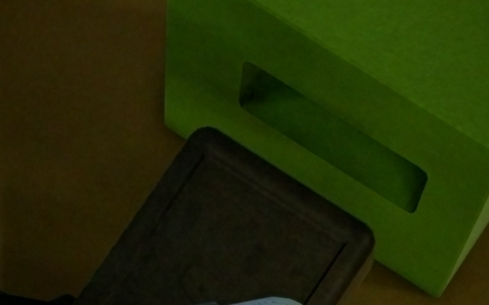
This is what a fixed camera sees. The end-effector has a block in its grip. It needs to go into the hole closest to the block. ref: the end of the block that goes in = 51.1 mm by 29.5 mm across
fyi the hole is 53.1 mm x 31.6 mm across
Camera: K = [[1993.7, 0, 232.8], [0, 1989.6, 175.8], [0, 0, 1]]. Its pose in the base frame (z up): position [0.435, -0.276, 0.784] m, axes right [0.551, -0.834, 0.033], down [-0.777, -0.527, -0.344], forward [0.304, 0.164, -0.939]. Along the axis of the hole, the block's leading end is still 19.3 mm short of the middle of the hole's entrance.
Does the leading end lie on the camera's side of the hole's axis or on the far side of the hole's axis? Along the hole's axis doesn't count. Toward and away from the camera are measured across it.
Camera's side
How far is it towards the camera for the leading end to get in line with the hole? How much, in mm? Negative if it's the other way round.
-11.2
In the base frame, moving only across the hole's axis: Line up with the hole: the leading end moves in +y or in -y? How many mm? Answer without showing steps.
+y, 0.9 mm
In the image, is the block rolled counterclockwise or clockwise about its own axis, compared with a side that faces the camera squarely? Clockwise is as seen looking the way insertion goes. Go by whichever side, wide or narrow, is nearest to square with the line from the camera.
Counterclockwise
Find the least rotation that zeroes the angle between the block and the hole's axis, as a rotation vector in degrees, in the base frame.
[0, 9, 0]
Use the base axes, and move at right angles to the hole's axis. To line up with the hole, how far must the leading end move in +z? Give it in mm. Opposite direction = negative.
-11.1
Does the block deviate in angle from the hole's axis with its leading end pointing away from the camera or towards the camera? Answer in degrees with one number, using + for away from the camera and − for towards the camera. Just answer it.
-9
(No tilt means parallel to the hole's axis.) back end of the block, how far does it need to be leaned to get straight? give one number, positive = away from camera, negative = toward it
-9°
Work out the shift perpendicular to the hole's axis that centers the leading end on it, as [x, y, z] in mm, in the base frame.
[0.0, 0.9, -11.1]
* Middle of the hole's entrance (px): (330, 138)
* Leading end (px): (293, 186)
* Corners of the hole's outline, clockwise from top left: (243, 57), (430, 173), (413, 216), (238, 106)
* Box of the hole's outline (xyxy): [238, 57, 430, 216]
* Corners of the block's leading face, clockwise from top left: (207, 119), (378, 228), (376, 250), (215, 146)
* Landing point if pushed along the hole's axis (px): (337, 123)
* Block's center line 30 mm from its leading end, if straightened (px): (224, 285)
